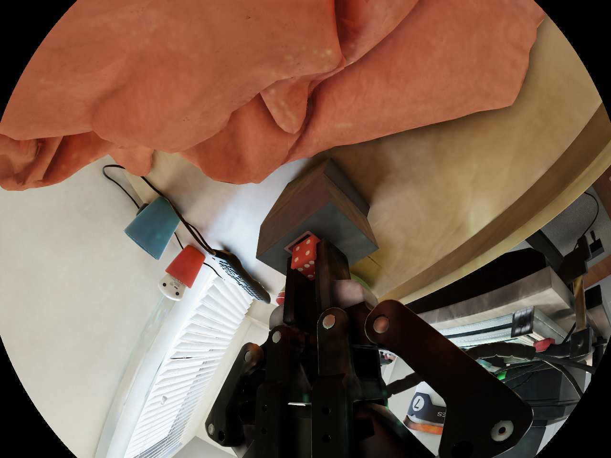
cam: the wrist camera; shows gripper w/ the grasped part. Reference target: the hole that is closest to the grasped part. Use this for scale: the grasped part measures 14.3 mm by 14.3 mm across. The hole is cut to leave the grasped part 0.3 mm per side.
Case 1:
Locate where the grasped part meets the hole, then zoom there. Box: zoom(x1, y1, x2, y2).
zoom(270, 200, 370, 300)
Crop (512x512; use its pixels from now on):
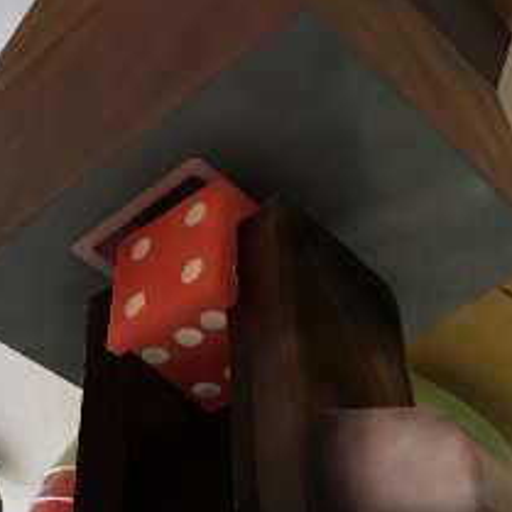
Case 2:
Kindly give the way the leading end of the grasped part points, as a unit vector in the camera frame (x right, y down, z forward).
[0.05, -0.66, 0.75]
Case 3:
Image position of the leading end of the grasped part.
[215, 246]
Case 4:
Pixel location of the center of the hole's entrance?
[190, 247]
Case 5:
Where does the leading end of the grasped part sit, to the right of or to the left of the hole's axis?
Right
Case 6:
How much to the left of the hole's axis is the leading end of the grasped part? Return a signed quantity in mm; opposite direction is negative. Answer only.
-3
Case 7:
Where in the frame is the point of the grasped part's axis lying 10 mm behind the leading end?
[212, 321]
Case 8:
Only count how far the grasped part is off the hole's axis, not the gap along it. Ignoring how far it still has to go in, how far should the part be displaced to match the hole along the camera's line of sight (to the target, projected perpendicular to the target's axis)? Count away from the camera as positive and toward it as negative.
+3 mm
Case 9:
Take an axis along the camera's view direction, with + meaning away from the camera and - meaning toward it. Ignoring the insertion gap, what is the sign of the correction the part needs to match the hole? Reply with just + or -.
+
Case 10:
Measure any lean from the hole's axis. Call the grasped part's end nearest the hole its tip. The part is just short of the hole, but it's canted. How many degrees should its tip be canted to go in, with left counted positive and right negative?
+6°
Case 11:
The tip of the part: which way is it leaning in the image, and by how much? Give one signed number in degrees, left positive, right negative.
-6°
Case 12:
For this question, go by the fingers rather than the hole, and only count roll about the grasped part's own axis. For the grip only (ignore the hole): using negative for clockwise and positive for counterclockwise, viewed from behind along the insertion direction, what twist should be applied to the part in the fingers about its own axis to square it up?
-4°
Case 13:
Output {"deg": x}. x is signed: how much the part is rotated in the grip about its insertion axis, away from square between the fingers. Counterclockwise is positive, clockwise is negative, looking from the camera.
{"deg": 4}
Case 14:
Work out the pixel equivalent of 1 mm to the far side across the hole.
6.6
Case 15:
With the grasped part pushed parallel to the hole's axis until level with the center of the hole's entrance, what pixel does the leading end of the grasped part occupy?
[213, 228]
